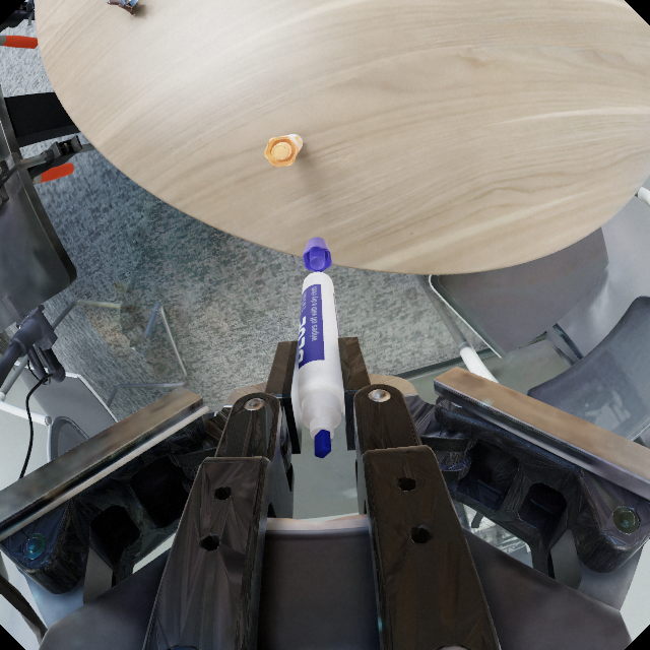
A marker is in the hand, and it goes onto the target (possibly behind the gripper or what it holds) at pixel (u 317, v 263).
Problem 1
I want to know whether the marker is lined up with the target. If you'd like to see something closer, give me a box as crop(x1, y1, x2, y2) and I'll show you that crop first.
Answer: crop(270, 220, 380, 330)
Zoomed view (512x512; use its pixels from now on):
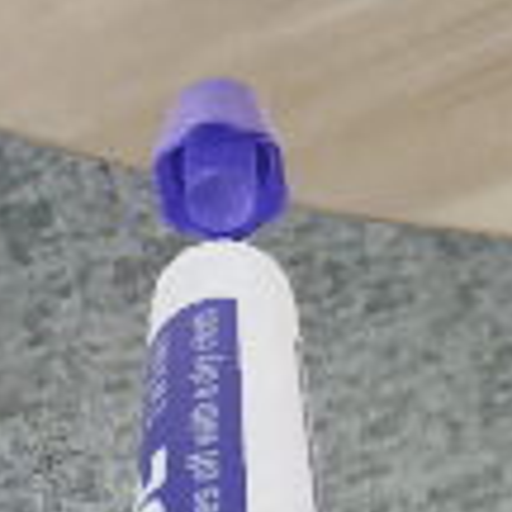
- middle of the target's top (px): [221, 201]
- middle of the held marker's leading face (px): [223, 304]
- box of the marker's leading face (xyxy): [153, 240, 292, 366]
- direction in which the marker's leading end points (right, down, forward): [-0.03, -0.52, 0.85]
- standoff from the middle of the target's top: 25 mm
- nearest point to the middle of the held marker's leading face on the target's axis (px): [224, 288]
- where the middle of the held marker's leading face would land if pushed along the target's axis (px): [220, 216]

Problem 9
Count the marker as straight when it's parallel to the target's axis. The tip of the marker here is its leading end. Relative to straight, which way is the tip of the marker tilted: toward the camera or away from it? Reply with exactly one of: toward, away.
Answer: away

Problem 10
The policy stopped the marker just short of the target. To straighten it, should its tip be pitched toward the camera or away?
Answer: Its tip should be pitched toward the camera.
